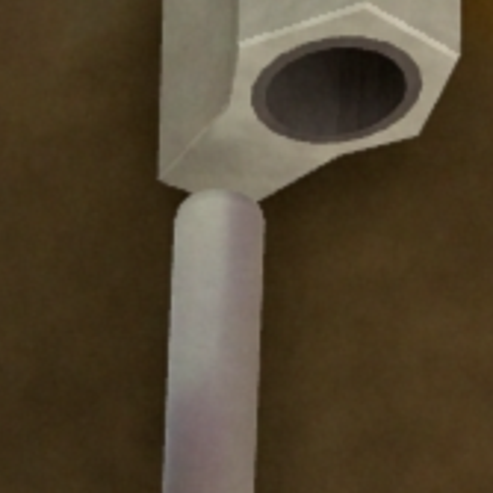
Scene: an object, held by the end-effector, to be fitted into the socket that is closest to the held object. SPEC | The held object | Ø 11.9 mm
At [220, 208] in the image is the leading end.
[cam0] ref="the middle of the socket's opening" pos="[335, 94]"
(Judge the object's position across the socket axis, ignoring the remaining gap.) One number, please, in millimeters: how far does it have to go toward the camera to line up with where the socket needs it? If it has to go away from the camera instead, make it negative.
+9 mm
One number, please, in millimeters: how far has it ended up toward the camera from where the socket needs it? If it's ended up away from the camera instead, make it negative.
-9 mm
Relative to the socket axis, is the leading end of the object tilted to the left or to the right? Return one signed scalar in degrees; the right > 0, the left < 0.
+1
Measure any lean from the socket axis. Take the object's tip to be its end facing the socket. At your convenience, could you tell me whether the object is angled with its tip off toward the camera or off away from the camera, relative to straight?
Away
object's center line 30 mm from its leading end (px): [211, 424]
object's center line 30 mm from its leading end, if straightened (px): [214, 430]
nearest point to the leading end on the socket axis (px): [333, 166]
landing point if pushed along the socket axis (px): [221, 142]
